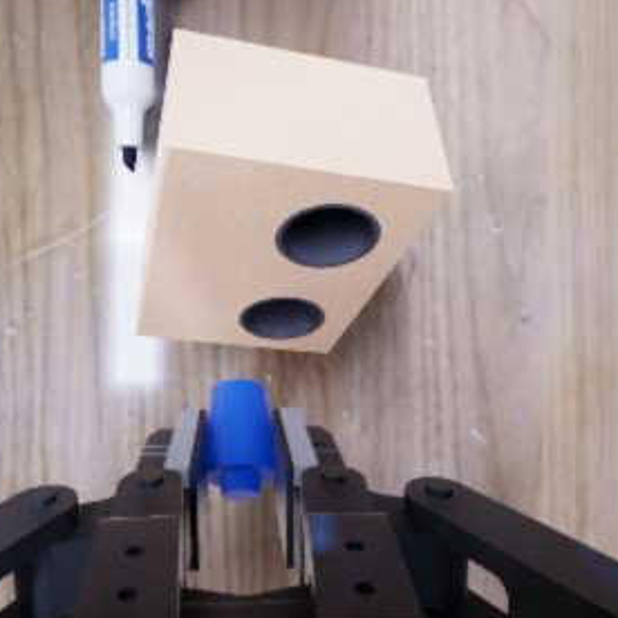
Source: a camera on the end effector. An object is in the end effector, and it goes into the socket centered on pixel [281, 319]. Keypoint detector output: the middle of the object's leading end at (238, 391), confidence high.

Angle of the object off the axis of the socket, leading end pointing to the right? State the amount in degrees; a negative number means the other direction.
-0.6
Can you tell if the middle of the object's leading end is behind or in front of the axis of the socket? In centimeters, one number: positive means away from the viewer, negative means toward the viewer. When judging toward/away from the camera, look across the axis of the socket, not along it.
0.6
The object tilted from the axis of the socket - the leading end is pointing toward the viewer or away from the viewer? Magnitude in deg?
away, 3.8 degrees
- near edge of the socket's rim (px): (282, 299)
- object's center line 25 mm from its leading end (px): (240, 482)
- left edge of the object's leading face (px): (210, 392)
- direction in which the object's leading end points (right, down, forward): [-0.03, -0.82, 0.58]
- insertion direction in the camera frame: [-0.02, -0.85, 0.52]
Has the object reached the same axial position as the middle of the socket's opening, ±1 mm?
no
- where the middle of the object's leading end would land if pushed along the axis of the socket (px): (238, 330)
